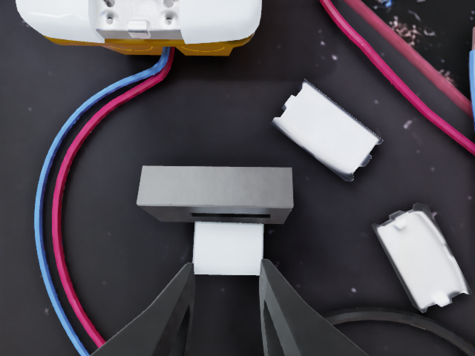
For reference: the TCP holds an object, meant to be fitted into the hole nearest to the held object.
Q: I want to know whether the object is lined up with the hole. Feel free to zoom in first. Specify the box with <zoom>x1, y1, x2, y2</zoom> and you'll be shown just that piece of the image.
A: <zoom>110, 140, 280, 310</zoom>
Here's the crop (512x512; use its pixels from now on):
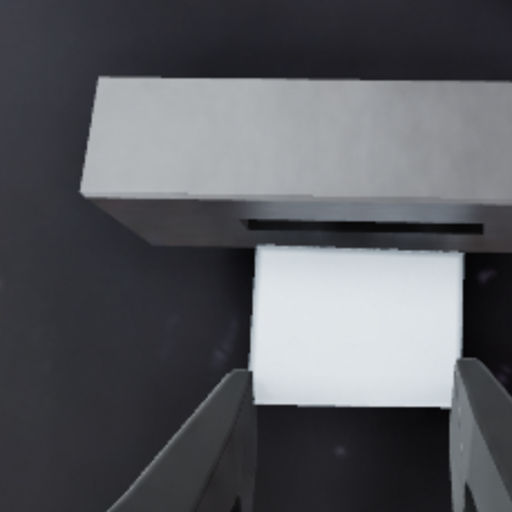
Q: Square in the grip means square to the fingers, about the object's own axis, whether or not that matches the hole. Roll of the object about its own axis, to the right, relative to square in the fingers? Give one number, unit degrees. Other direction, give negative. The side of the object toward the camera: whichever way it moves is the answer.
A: +4.8
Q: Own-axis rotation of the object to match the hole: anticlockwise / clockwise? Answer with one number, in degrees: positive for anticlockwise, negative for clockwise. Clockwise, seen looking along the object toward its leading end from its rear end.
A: +9.3
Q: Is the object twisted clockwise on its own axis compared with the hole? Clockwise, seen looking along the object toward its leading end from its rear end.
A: yes
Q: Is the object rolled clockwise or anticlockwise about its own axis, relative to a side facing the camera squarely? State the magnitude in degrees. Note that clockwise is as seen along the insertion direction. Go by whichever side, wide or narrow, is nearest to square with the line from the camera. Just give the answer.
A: clockwise, 5.1°
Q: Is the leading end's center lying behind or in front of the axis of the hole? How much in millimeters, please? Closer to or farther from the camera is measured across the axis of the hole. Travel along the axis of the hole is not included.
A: behind, 6 mm
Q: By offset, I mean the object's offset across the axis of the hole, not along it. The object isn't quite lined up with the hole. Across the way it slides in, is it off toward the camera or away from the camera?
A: away
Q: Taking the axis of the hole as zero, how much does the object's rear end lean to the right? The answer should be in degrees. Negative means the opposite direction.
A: -0.1
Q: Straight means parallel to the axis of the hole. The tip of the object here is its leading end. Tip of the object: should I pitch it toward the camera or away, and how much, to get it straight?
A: Away, 12.6°
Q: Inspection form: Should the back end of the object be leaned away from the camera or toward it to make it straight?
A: The back end should be leaned 12.6° toward the camera.
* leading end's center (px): (360, 248)
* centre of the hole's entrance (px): (363, 226)
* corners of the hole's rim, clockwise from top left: (238, 219), (487, 223), (483, 234), (247, 229)
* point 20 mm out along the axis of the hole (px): (357, 392)
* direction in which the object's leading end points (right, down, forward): [0.04, -0.99, 0.14]
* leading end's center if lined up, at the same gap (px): (362, 239)
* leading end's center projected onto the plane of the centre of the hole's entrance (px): (361, 237)
